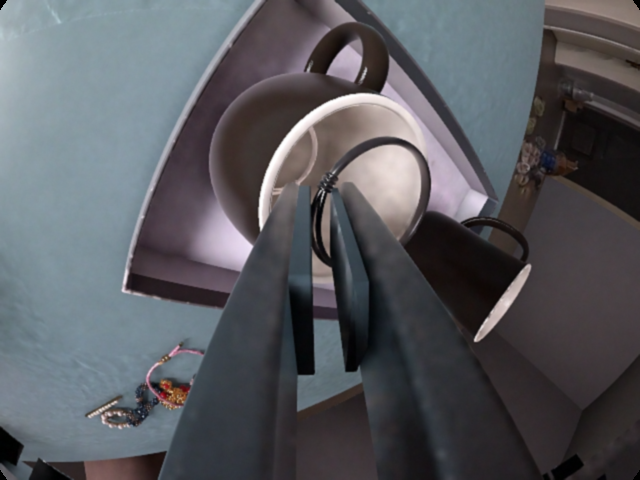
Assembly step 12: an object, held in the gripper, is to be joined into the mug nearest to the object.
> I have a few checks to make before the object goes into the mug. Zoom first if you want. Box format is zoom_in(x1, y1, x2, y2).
zoom_in(170, 0, 560, 390)
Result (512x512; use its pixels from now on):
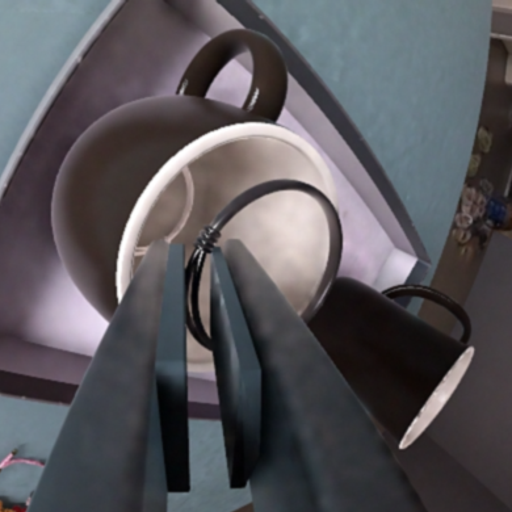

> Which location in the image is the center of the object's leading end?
(265, 274)

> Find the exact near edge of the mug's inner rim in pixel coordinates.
(154, 202)

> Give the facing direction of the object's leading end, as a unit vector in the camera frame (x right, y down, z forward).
[-0.48, -0.49, 0.72]

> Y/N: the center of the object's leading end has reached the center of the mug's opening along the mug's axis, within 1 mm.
no

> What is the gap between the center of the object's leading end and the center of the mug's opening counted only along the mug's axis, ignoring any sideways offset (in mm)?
9 mm

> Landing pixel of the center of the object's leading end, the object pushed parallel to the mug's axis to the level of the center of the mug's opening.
(242, 259)

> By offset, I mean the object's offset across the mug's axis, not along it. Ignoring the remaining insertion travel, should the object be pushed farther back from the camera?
Yes.

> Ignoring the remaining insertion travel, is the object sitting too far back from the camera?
No.

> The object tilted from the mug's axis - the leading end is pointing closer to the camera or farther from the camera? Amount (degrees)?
farther, 1.0°

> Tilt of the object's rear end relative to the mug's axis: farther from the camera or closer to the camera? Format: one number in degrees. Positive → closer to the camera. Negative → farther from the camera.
1.0

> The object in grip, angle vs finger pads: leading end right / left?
left
